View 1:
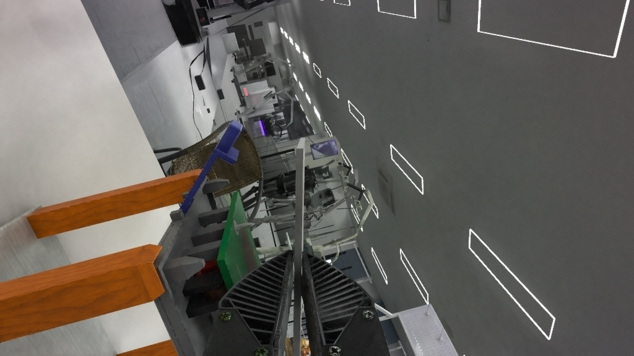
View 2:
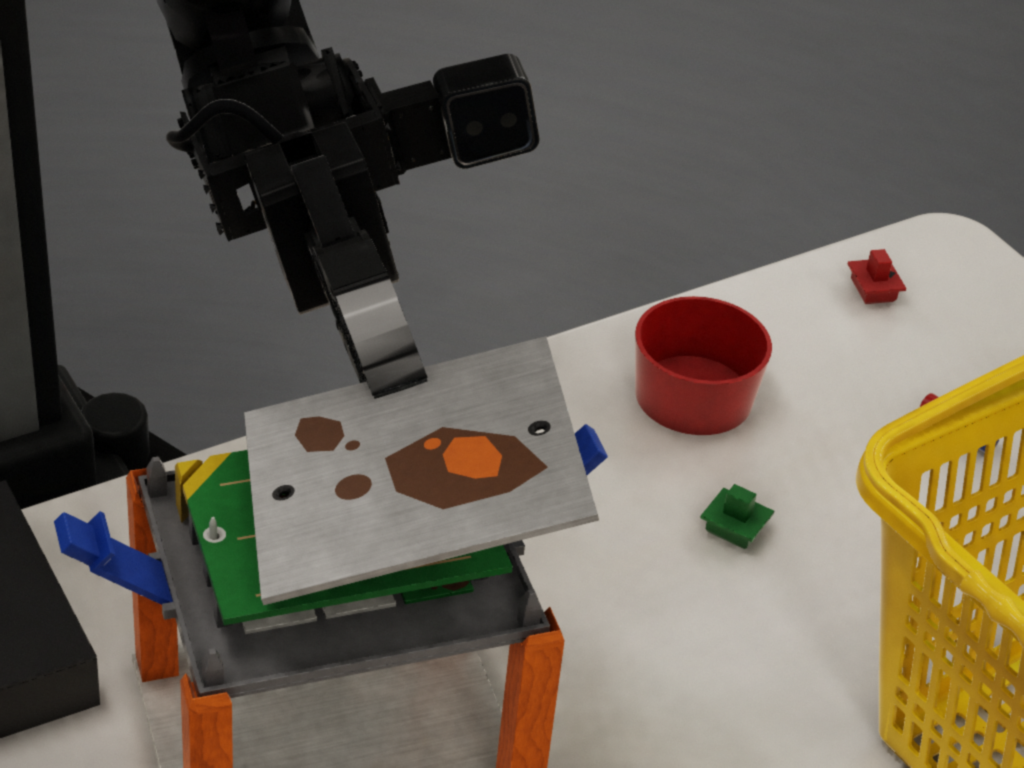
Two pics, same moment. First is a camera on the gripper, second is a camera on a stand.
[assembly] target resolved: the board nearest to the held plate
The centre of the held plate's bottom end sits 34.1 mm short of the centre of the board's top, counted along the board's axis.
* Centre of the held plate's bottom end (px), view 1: (297, 243)
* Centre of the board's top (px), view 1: (260, 300)
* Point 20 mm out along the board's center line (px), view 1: (288, 292)
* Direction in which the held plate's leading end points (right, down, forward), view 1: [-1.00, -0.02, -0.03]
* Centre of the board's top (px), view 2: (341, 512)
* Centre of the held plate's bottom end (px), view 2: (413, 466)
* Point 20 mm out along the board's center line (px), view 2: (342, 480)
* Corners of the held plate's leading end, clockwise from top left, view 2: (246, 418), (547, 342), (599, 520), (263, 605)
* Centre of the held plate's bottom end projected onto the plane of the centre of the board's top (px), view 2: (409, 523)
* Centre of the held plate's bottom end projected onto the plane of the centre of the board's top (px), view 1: (249, 255)
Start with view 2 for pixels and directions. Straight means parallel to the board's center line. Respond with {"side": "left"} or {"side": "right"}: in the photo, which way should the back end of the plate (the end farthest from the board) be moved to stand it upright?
{"side": "right"}
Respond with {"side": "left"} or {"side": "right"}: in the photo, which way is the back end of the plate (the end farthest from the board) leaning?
{"side": "left"}
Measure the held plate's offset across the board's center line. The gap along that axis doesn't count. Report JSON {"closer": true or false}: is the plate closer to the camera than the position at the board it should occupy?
{"closer": true}
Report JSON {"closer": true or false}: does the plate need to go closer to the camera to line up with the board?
{"closer": false}
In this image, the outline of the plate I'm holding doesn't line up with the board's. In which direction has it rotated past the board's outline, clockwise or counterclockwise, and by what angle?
Clockwise, 9°.
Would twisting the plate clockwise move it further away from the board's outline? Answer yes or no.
Yes
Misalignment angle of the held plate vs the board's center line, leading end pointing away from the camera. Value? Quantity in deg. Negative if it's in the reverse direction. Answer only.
-3
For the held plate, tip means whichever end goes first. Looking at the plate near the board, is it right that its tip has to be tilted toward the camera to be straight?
No
